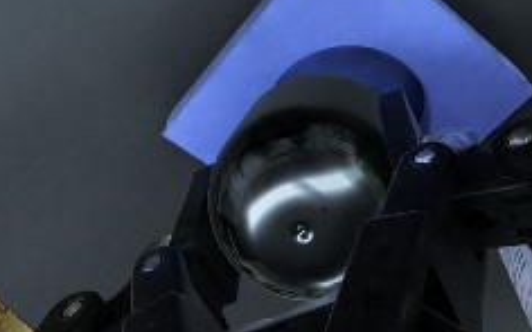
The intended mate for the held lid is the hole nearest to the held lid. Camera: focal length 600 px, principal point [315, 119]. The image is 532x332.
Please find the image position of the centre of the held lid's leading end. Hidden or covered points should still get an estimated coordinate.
[320, 156]
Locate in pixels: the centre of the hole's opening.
[347, 124]
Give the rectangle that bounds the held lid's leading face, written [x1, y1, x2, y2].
[237, 73, 405, 234]
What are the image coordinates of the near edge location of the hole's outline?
[341, 45]
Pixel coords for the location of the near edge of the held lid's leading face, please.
[314, 73]
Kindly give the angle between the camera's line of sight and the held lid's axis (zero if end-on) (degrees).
19.7°
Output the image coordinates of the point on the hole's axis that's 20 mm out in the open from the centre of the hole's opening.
[351, 156]
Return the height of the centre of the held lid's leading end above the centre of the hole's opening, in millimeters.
11.4 mm
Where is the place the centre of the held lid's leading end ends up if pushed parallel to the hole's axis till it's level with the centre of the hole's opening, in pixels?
[319, 138]
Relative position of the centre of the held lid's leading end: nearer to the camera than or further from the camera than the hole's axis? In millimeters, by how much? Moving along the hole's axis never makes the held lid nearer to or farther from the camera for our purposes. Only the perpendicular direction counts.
further, 4.4 mm
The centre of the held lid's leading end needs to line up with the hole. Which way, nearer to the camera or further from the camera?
nearer
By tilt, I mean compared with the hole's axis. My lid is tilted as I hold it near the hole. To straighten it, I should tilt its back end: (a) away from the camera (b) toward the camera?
a
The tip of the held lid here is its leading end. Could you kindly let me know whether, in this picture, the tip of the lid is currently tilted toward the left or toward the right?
The tip is tilted toward the right.
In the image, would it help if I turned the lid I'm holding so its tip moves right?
No
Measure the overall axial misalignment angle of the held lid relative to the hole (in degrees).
13.8°
